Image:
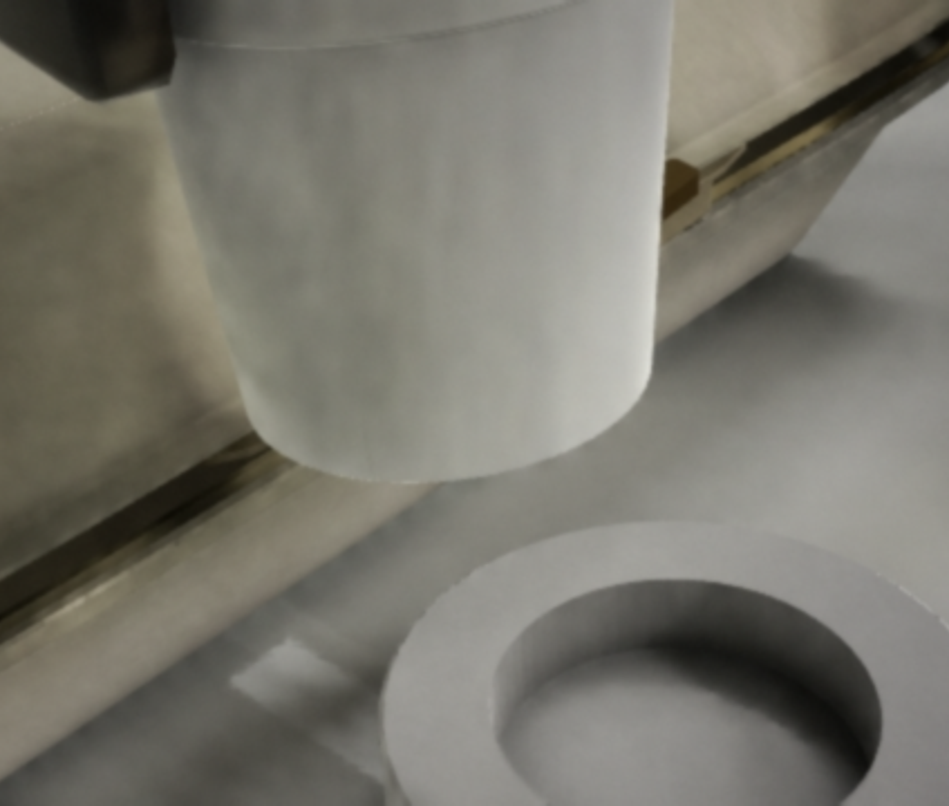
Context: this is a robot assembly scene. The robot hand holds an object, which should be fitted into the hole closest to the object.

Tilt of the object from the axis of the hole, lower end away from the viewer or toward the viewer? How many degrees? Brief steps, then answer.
Lower end at (446, 376)
30 mm back along its center line: (408, 55)
If it were straight, that would be at (426, 63)
The difference has a component of 9.5 px away from the viewer
At about 4.71 px/mm, that's 9.5 / 4.71 = 2.0 mm
Its tail end leans asin(2.0 / 30) = 4° that way, so its lower end points toward the viewer
So: toward, 4°
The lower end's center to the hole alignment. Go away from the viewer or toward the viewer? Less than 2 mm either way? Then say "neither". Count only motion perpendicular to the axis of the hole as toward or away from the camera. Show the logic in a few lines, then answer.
Lower end at (446, 376), hole at (681, 701)
Gap along the axis ≈ 41.7 mm
Pushed straight in, it lands at (468, 717)
Its miss has a component of 17.2 px toward the viewer
Scale that way ≈ 6.71 px/mm
Offset = 17.2 / 6.71 = 2.6 mm
So: away
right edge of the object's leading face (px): (654, 362)
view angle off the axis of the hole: 47°
